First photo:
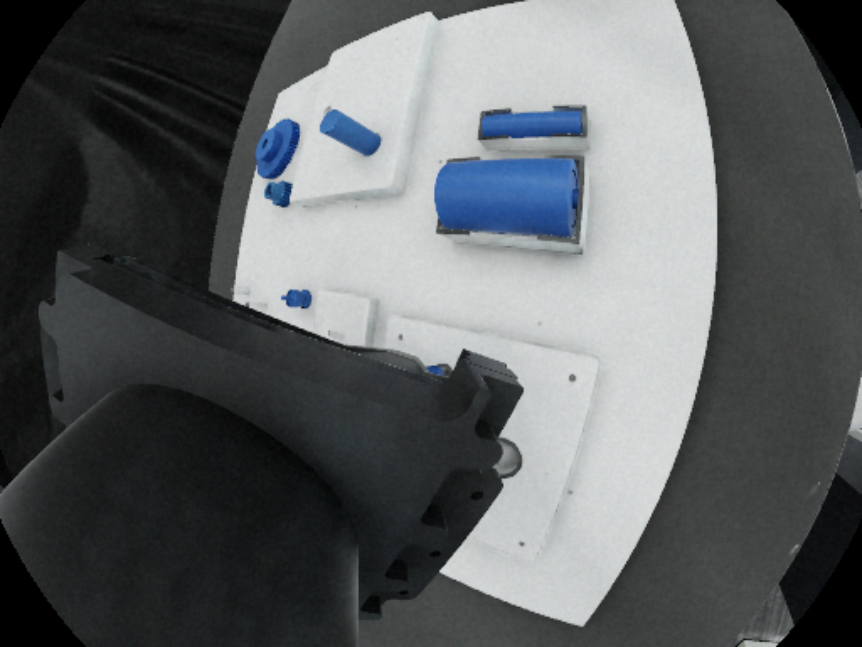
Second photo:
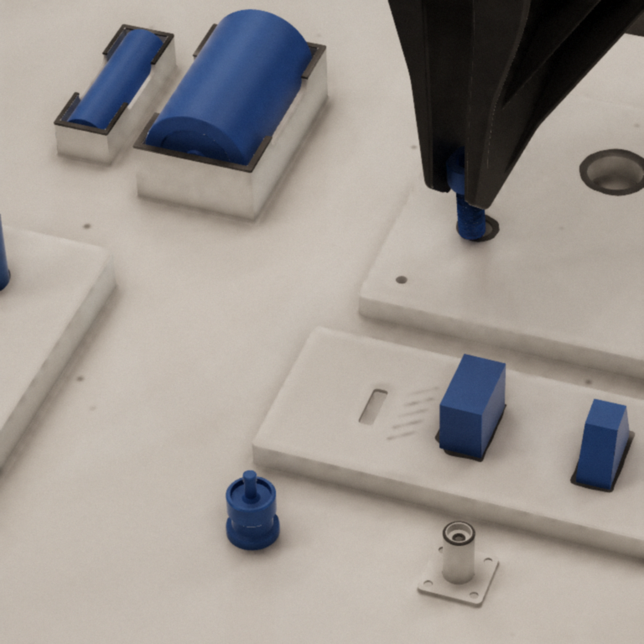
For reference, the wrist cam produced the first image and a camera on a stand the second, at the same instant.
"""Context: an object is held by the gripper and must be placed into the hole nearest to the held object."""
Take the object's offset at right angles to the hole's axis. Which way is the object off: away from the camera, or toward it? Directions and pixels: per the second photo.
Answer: toward

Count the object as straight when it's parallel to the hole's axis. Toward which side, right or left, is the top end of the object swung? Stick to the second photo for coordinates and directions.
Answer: left

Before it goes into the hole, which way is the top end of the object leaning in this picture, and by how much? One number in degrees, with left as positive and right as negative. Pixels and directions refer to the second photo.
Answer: 3°

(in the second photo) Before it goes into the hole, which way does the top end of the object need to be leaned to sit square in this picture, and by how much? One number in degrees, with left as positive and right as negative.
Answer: -3°

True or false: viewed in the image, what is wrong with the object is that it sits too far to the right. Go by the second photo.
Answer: False

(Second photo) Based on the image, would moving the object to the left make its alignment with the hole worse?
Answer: Yes

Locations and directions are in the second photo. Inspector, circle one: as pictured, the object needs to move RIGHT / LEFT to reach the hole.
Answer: Right

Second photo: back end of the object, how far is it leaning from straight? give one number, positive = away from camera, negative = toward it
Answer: -4°

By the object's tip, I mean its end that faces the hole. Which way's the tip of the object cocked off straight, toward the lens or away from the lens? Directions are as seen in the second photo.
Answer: Away

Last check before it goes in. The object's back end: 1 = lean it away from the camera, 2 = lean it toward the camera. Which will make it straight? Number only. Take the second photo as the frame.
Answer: 1
